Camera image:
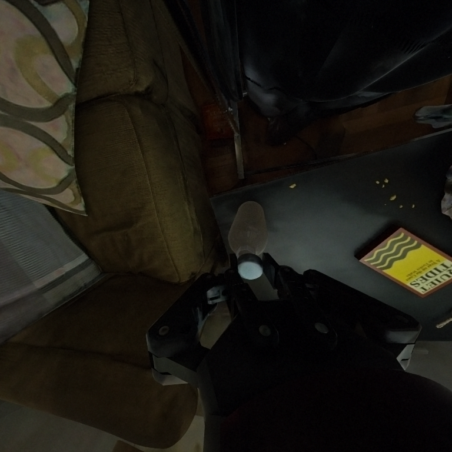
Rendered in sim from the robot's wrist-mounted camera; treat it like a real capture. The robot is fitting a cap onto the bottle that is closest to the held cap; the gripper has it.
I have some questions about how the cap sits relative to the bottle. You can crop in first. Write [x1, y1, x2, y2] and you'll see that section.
[190, 210, 290, 310]
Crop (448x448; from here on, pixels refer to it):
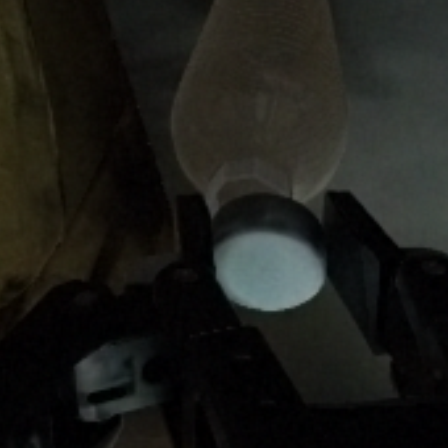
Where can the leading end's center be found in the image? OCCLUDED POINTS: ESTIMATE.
(265, 235)
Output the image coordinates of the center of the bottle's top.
(247, 210)
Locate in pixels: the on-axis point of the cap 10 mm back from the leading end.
(264, 263)
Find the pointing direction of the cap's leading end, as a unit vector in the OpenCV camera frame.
[0.17, -0.51, 0.85]
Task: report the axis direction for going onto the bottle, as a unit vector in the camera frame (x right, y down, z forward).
[0.18, -0.37, 0.91]
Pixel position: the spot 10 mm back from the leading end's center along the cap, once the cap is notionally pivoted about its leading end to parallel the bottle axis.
(264, 259)
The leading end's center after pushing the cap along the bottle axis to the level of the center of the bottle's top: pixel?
(266, 210)
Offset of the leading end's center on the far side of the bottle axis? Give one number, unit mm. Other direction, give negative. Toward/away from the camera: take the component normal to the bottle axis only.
-1
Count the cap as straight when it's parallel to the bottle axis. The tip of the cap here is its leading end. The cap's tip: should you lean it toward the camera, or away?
away
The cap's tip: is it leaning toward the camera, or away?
toward
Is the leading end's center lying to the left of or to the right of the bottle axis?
right
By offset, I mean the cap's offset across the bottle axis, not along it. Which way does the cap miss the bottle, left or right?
right
